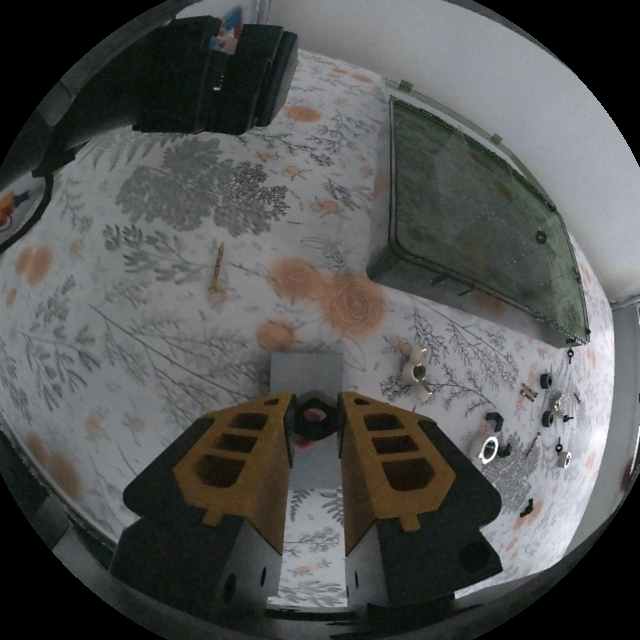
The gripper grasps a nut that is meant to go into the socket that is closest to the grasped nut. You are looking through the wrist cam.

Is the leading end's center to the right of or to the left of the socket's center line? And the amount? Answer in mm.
right, 1 mm

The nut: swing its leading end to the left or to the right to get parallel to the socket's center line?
left

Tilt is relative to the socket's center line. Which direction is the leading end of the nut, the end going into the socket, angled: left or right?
right

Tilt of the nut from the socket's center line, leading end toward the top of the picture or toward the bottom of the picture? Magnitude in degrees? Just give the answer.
up, 17 deg

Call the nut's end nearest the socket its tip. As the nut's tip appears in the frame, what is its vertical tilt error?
Tip tilted up

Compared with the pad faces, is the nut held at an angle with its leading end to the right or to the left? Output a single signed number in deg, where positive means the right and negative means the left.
0

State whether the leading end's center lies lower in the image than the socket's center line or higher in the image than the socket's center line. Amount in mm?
higher, 15 mm
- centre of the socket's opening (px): (302, 428)
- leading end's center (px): (315, 409)
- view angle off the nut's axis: 25 deg
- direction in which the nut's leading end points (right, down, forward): [0.01, -0.08, 1.00]

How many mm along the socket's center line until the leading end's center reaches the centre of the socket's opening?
Hard to tell from nearly end-on: roughly 21 to 36 mm. A look from the side would settle it.
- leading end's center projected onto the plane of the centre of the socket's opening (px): (303, 401)
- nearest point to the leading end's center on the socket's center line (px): (313, 444)
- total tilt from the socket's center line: 21 deg
